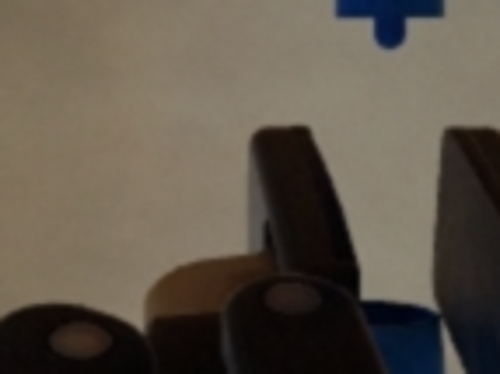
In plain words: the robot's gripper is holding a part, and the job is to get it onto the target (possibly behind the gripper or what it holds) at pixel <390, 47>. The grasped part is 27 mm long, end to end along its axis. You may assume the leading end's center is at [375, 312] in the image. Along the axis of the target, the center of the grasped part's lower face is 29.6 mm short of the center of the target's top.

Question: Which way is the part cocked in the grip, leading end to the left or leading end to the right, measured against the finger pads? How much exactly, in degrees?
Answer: Unclear from this view: somewhere between 29° left and 11° right. A closer look or another angle would help.
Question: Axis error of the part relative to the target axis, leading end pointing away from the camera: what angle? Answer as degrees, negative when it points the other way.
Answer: 0
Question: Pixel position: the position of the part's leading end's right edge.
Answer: [441, 315]
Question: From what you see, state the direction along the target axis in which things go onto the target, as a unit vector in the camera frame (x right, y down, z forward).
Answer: [-0.01, -1.00, 0.01]
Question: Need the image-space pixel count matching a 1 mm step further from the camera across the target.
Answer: 0.2
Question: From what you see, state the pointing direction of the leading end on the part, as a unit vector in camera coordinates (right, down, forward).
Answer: [-0.01, -1.00, 0.00]
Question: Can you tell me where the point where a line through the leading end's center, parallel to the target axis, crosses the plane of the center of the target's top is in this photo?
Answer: [372, 48]
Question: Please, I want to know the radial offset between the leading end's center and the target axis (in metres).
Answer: 0.0042 m
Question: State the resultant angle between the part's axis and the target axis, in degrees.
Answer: 0°
